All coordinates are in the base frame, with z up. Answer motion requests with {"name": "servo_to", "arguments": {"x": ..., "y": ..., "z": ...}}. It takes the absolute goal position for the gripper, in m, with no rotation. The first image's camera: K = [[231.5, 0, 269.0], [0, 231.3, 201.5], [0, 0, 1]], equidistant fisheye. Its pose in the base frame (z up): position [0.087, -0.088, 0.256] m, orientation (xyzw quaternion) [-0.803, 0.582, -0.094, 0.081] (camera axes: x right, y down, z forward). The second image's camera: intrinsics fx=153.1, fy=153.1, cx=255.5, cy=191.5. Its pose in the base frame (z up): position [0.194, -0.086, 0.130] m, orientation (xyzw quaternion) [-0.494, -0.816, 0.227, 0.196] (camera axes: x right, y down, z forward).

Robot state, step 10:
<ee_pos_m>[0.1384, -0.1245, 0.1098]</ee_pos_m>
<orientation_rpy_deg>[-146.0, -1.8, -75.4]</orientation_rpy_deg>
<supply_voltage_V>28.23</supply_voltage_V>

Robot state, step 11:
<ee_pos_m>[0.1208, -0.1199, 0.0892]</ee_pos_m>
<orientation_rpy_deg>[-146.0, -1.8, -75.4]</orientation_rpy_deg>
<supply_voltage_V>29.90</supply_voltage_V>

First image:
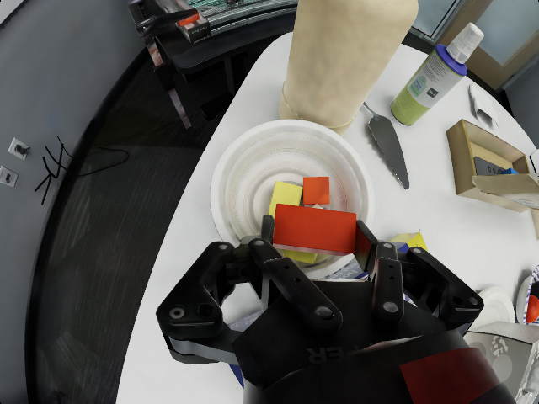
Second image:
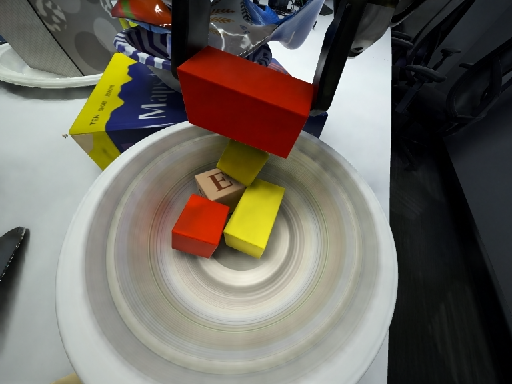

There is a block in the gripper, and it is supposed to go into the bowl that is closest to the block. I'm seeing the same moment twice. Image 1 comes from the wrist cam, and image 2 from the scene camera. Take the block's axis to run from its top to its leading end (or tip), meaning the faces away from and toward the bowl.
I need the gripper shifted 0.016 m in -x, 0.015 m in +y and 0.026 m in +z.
{"name": "servo_to", "arguments": {"x": 0.1048, "y": -0.1049, "z": 0.1152}}
